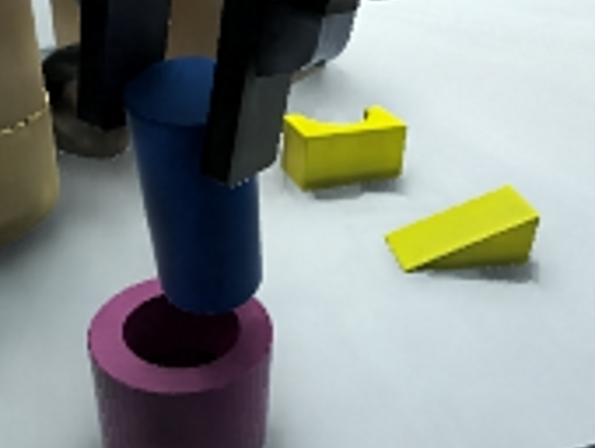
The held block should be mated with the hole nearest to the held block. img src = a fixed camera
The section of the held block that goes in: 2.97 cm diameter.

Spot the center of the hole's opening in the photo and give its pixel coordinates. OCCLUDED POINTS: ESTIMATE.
(182, 327)
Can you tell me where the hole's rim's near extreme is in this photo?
(181, 368)
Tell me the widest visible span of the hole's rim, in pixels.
118
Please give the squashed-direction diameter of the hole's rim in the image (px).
76
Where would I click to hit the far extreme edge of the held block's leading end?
(209, 241)
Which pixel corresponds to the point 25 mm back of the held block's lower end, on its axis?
(204, 211)
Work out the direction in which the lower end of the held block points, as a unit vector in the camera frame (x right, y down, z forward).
[-0.02, 0.70, 0.71]
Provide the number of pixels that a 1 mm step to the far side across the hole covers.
2.3
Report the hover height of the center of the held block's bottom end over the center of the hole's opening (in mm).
13.7
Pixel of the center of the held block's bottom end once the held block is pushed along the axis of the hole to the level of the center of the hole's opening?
(211, 313)
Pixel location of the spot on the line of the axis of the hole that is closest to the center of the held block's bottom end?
(180, 289)
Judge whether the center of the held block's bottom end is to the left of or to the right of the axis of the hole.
Right
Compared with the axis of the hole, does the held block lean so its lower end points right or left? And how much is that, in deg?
4° right
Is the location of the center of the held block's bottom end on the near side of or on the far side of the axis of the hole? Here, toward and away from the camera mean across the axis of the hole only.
Far side
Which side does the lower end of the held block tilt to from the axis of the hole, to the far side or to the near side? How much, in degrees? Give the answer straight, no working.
10° to the far side
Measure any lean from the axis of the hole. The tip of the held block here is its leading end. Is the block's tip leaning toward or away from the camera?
It's leaning away from the camera.
